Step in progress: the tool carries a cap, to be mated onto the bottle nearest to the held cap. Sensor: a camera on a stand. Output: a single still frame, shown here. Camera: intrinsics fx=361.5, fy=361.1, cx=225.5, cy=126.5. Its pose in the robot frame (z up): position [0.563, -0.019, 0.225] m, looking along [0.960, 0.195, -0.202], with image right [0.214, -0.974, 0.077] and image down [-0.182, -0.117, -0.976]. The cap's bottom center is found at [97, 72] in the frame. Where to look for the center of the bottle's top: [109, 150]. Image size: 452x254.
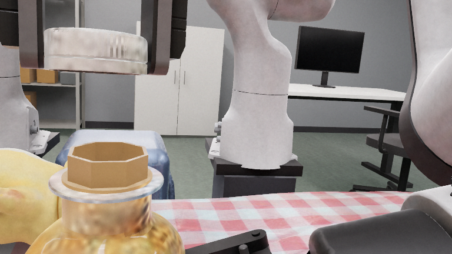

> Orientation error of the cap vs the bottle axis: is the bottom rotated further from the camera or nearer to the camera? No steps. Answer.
nearer
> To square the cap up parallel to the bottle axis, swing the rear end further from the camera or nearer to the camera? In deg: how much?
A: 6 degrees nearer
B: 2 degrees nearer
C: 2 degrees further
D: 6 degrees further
A
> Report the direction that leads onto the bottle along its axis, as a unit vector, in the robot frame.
[0.00, 0.00, -1.00]
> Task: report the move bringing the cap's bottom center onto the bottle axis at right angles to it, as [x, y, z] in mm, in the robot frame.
[1.0, -4.5, 0.0]
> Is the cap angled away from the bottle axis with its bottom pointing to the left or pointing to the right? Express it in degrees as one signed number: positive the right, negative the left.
0
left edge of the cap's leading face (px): [43, 69]
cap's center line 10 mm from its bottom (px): [97, 44]
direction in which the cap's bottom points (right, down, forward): [-0.05, 0.99, 0.11]
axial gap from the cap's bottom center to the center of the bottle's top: 29.3 mm
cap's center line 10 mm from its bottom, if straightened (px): [97, 44]
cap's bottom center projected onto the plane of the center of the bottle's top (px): [96, 149]
